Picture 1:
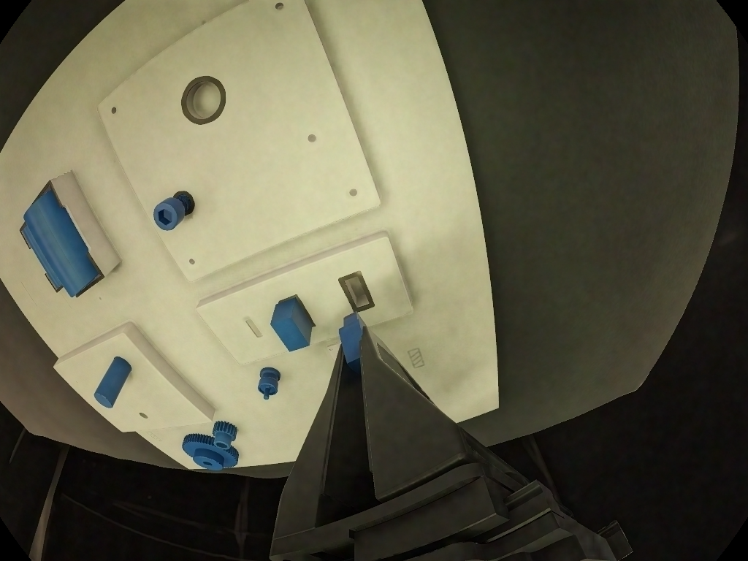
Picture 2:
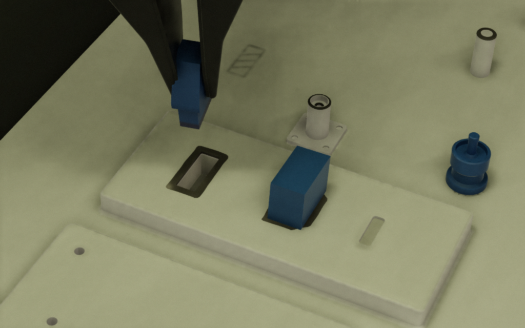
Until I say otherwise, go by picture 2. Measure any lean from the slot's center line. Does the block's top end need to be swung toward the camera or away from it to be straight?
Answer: The top end needs to be swung away from the camera.
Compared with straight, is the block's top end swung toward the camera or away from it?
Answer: The top end is swung toward the camera.
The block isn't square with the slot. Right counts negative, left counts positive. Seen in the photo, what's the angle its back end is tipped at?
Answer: 5°
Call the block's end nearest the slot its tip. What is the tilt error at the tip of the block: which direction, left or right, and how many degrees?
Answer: Right, 5°
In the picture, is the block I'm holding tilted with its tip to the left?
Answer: No
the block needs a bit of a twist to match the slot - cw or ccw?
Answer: cw
